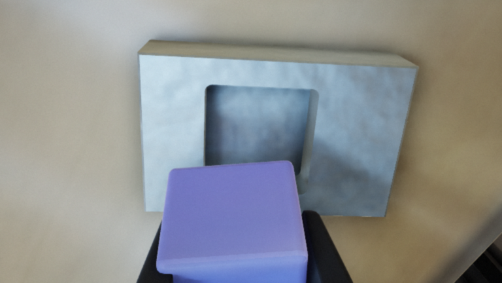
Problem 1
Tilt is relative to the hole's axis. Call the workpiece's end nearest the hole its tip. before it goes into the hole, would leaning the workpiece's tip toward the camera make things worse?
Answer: yes

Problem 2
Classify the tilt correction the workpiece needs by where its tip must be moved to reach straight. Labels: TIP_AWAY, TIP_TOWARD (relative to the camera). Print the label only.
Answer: TIP_AWAY

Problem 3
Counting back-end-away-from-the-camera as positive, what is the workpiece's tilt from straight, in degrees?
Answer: 19 degrees

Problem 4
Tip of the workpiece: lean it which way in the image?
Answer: Left

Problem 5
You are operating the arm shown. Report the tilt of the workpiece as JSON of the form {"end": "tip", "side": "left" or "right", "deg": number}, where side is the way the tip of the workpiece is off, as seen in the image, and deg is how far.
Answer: {"end": "tip", "side": "right", "deg": 2}

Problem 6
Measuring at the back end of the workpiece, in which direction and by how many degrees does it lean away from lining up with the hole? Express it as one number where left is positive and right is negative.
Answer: +2°

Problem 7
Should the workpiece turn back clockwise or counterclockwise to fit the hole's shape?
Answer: clockwise

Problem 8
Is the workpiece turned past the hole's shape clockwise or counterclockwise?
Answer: counterclockwise

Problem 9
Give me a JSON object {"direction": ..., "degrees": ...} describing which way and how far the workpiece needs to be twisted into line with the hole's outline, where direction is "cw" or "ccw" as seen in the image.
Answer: {"direction": "cw", "degrees": 8}

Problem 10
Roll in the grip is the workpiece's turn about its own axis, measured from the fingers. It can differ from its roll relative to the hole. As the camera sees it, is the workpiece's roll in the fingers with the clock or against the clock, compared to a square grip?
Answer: against the clock

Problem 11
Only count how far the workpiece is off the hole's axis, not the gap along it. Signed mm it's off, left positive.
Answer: 7.7 mm

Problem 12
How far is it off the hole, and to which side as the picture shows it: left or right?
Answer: 7.7 mm to the left

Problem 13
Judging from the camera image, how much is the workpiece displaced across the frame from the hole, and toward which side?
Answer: 7.7 mm toward the left

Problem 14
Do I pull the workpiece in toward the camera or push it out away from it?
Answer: Pull it in toward the camera, 9.7 mm.

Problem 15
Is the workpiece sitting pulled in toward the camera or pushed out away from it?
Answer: Pushed out away from the camera, 9.7 mm.
